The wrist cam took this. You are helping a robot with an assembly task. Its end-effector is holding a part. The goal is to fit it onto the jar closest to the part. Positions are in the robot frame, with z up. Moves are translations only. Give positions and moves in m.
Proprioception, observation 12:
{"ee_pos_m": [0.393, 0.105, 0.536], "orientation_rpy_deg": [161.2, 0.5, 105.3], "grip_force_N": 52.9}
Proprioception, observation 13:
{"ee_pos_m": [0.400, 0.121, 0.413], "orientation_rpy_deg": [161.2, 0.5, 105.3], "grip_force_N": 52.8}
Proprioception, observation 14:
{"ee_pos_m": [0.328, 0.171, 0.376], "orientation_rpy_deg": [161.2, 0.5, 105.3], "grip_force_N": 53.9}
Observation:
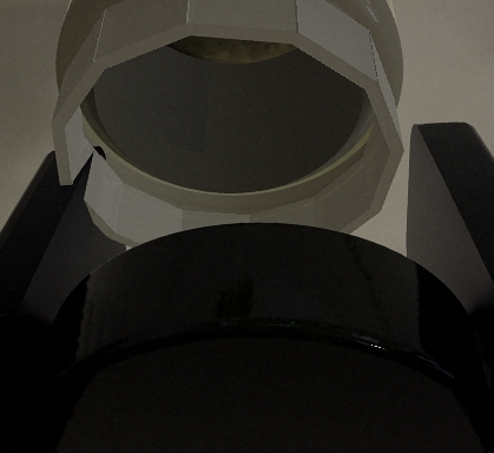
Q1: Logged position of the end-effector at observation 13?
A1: [0.400, 0.121, 0.413]

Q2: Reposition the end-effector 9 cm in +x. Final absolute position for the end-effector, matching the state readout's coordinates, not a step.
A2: [0.418, 0.171, 0.376]

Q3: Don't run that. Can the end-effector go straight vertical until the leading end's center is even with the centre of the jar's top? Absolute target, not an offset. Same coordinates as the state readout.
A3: [0.328, 0.171, 0.357]
